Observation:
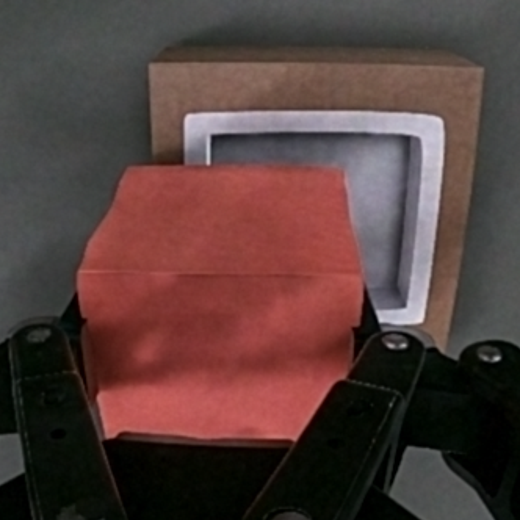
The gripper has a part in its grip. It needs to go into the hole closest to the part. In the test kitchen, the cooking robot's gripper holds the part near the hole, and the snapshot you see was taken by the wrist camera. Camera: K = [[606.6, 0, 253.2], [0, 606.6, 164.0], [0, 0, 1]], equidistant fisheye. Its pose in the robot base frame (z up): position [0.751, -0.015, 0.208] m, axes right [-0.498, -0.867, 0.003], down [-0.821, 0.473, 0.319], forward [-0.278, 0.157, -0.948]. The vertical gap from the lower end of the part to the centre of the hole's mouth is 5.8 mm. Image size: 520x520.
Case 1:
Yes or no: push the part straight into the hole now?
No. Tilt the part's tail end 2° to the near side, pivoting on its leading end. Move the part 2.42 cm right and 0.48 cm to the near side. Then guide it straight in.

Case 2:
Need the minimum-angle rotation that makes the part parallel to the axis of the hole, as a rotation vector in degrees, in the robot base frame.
[2, 2, 0]

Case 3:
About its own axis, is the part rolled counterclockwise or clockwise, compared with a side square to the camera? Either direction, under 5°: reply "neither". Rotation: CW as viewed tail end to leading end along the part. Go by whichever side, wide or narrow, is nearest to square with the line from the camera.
neither

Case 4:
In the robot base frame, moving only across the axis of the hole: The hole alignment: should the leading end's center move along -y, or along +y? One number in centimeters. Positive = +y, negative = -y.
-2.39

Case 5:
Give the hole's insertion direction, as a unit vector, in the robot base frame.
[0.00, 0.00, -1.00]
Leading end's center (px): x=237, y=256
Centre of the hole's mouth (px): x=314, y=227
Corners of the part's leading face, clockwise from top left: x=124, y=163, x=350, y=164, x=337, y=335, x=140, y=333
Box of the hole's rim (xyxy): [204, 131, 426, 312]
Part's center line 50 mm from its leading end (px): x=230, y=361
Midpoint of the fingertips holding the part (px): x=230, y=299
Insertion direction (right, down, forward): [0.00, -0.32, 0.95]
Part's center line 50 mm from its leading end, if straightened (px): x=233, y=353
